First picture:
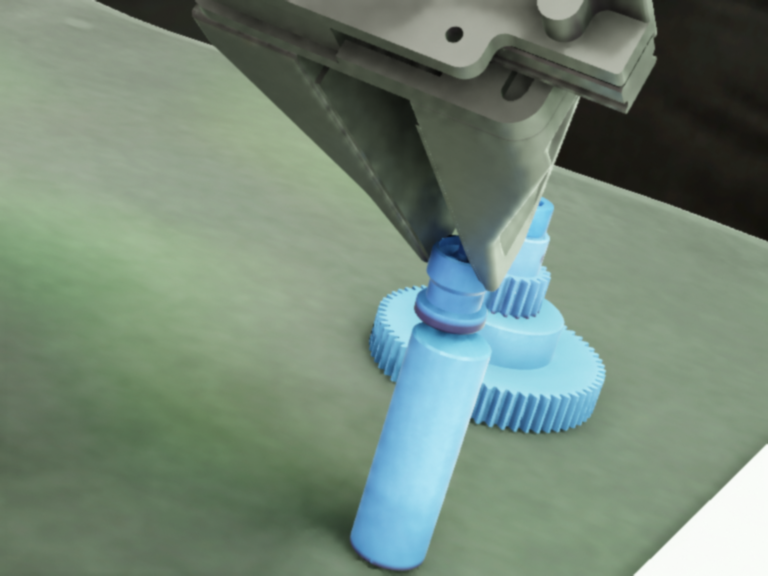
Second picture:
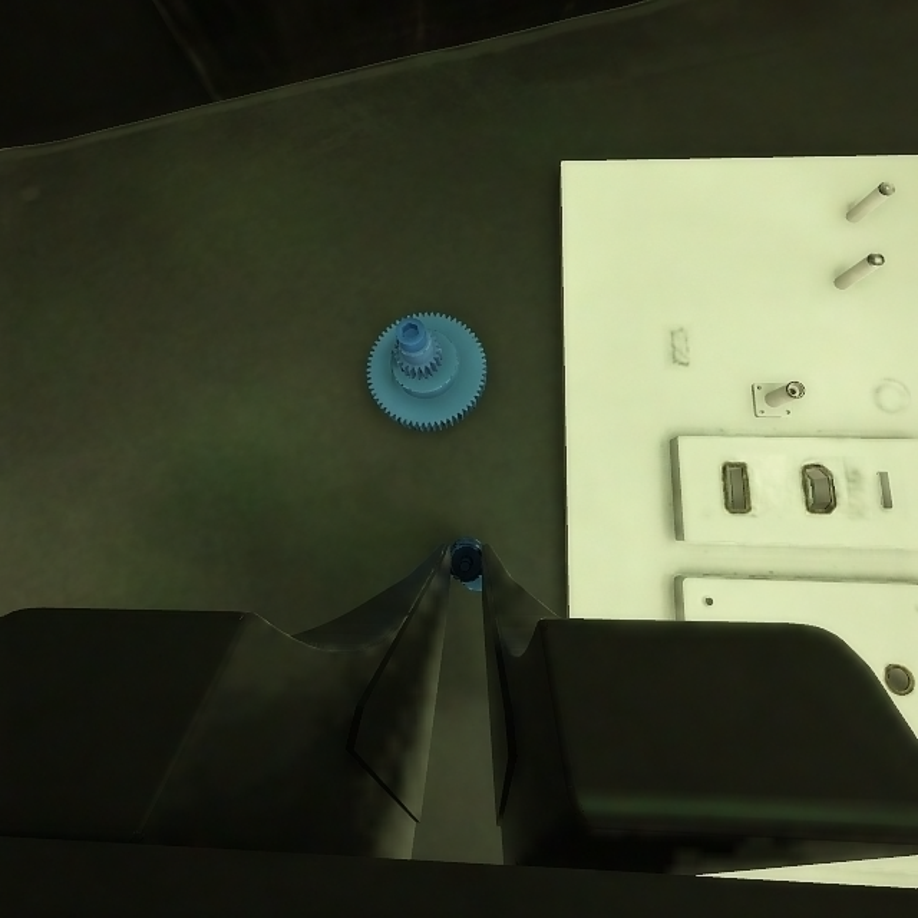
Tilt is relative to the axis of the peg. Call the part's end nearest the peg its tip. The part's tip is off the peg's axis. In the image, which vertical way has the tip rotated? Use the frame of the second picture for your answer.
Up

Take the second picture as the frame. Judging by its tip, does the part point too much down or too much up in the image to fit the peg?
up

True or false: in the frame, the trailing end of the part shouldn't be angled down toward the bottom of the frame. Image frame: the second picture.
True

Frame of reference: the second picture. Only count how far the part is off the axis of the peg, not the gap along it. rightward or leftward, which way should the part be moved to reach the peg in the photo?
rightward

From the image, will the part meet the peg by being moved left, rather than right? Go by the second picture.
No

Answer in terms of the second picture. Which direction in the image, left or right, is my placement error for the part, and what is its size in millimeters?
Left, 4.0 mm

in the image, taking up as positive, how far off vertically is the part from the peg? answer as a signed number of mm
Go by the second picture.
+4.8 mm

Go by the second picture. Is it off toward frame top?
Yes
